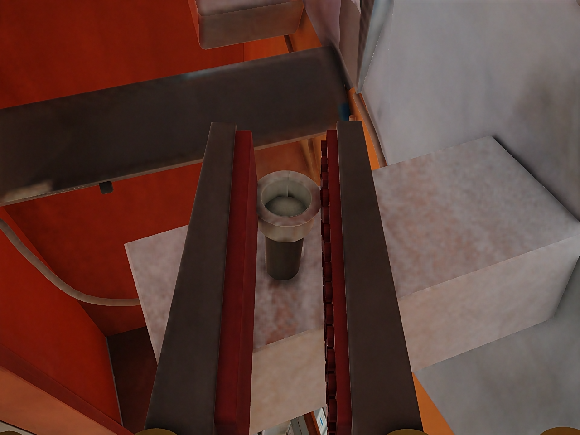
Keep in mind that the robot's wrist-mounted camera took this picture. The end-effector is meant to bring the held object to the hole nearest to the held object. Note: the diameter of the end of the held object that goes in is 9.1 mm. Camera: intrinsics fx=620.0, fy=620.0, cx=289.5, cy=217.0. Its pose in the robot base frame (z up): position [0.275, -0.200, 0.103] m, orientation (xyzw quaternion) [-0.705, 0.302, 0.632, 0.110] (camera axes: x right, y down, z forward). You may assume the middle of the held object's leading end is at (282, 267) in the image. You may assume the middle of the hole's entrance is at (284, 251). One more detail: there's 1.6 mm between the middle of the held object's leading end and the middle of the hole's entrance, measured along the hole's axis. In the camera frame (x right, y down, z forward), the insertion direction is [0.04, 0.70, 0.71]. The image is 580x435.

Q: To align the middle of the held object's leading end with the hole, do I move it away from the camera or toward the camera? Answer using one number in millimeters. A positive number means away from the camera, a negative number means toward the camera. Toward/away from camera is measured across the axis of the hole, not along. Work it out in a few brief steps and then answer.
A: Leading end at (282, 267), hole at (284, 251)
Gap along the axis ≈ 1.6 mm
Pushed straight in, it lands at (282, 271)
Its miss has a component of 20.6 px toward the camera
Scale that way ≈ 3.02 px/mm
Offset = 20.6 / 3.02 = 6.8 mm
Answer: 6.8

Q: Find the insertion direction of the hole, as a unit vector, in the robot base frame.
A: [-0.98, -0.19, 0.00]

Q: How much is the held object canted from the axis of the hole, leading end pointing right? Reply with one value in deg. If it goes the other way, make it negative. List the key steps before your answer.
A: Leading end at (282, 267)
20 mm back along its center line: (285, 217)
If it were straight, that would be at (278, 209)
The difference has a component of 6.4 px right
At about 4.53 px/mm, that's 6.4 / 4.53 = 1.4 mm
Its tail end leans asin(1.4 / 20) = 4° that way, so its leading end points left
Answer: -4

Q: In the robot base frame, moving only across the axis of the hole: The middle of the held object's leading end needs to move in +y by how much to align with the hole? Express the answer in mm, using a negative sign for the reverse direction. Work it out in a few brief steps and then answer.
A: Move right ≈ 0.8 mm, along [0.04, -0.23, -0.97]
Move away from the camera ≈ 6.8 mm, along [-0.18, 0.96, -0.23]
y: 0.8 × -0.23 + 6.8 × 0.96 = 6.3 mm
Answer: 6.3

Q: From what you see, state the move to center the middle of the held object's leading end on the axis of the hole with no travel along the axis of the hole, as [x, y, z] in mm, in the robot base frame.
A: [-1.2, 6.3, -2.3]

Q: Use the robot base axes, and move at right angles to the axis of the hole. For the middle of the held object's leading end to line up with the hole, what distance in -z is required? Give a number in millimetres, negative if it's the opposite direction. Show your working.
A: Move right ≈ 0.8 mm, along [0.04, -0.23, -0.97]
Move away from the camera ≈ 6.8 mm, along [-0.18, 0.96, -0.23]
z: 0.8 × -0.97 + 6.8 × -0.23 = -2.3 mm
Answer: 2.3

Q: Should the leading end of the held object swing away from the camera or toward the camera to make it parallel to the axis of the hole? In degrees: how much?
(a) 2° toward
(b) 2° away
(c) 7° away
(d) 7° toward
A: d

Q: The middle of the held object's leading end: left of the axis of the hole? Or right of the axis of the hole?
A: Left

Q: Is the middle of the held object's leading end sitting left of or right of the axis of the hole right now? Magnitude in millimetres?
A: Left, 0.8 mm
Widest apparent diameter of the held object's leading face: 34 px
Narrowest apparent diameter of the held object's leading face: 28 px
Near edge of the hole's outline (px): (285, 266)
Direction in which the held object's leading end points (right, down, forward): [-0.04, 0.61, 0.79]
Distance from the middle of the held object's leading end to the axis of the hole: 6.9 mm
